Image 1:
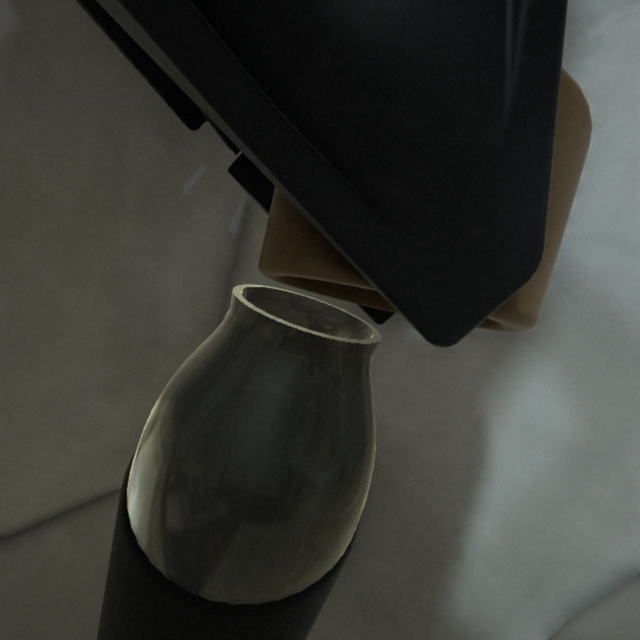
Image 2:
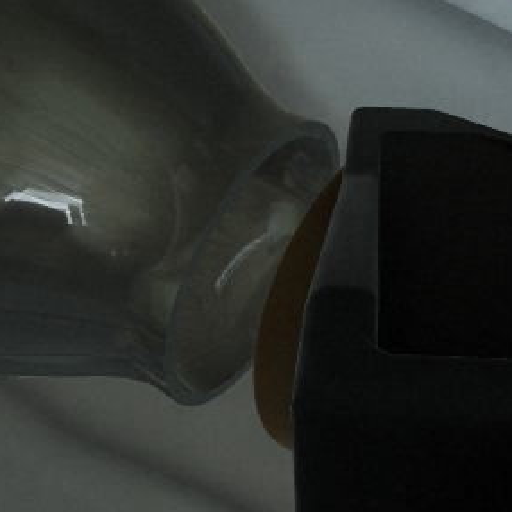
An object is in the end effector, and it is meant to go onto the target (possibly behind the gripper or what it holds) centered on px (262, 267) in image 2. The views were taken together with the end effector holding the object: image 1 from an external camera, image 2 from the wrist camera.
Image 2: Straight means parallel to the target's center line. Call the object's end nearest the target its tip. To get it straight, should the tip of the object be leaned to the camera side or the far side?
Lean it 12° to the camera side.
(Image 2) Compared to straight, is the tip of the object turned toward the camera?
No
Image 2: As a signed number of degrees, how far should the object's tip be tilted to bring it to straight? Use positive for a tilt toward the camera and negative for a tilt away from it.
+12°
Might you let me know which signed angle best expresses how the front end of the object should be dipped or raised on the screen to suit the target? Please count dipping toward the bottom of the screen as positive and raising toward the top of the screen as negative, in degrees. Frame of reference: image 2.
-2°
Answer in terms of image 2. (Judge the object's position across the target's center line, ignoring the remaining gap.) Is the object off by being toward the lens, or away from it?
Away from the lens, 19 mm.
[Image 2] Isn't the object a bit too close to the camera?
No
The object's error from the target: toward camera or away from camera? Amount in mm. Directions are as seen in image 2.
Away from camera, 19 mm.
